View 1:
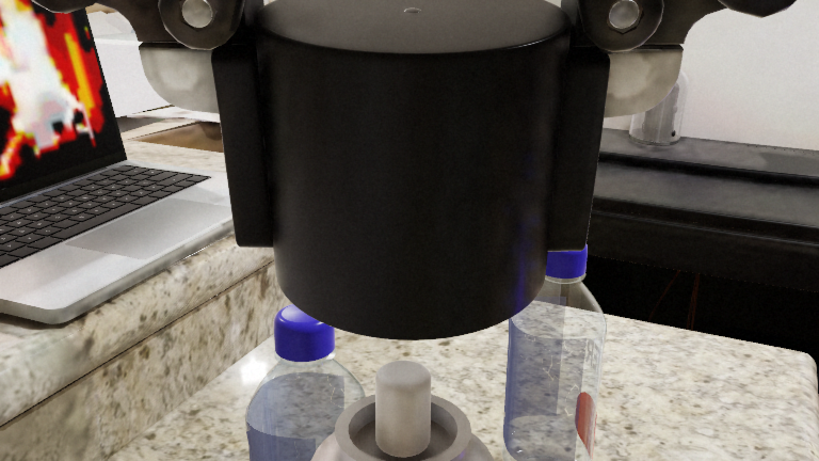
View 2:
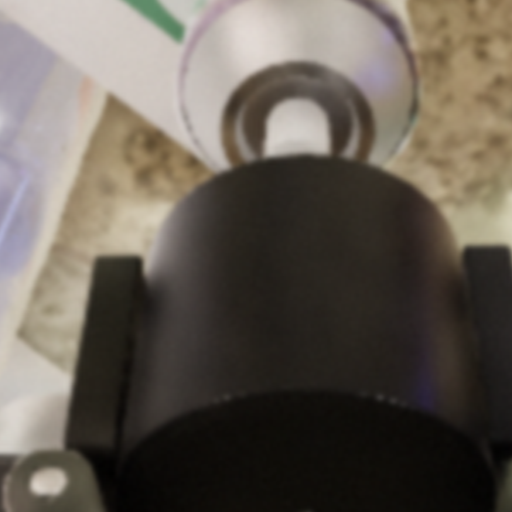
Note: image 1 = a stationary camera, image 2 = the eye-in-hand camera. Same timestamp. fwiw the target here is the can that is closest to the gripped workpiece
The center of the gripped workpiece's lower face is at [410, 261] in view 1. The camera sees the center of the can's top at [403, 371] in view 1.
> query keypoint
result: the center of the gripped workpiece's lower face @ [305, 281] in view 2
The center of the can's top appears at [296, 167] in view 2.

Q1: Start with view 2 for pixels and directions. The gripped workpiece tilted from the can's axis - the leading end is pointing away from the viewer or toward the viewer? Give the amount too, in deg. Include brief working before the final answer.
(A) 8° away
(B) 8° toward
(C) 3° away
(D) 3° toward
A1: If it were straight, the gripped workpiece would be seen about 34° from end-on
It's seen about 42° from end-on
Its rear end leans 42 - 34 = 8° away from the viewer, so its leading end points toward the viewer
Answer: B

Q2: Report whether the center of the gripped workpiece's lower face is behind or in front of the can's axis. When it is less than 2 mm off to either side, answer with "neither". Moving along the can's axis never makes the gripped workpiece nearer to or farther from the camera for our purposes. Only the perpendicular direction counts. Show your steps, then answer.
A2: View 2: leading end at [305, 281], can at [296, 167]
View 1: leading end at [410, 261], can at [403, 371]
Let g be the gap along the axis, d the offset away from view 2's camera, and s the offset to the right in view 2
s ≈ 1.7 mm
In view 2 it looks 18.6 mm out along the axis: 0.47 g + 0.88 d - 0.01 s = 18.6
In view 1 it looks 21.0 mm out along the axis: 0.86 g - 0.51 d - 0.03 s = 21.0
Solving: g = 28.1 mm, d = 6.1 mm
Answer: behind
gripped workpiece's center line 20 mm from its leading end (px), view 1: [411, 165]
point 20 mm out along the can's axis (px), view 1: [403, 286]
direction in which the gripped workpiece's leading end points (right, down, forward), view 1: [0.00, 0.88, 0.48]
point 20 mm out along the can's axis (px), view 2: [295, 223]
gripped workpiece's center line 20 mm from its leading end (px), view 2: [305, 370]
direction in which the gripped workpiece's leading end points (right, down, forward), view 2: [0.02, -0.62, 0.79]
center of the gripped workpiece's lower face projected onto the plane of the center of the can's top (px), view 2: [305, 196]
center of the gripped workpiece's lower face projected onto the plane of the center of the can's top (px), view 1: [409, 387]

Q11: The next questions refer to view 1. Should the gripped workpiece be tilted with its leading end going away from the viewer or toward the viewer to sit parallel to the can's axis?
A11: toward

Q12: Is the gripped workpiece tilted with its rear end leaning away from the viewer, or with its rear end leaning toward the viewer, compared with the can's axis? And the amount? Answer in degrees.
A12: 8° toward

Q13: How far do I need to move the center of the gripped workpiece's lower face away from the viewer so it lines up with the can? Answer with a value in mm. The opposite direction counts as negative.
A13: +6.2

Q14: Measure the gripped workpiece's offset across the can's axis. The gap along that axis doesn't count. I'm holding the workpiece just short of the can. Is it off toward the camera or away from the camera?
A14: It's off toward the camera.

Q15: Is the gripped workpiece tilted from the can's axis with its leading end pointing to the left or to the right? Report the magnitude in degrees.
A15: 0°
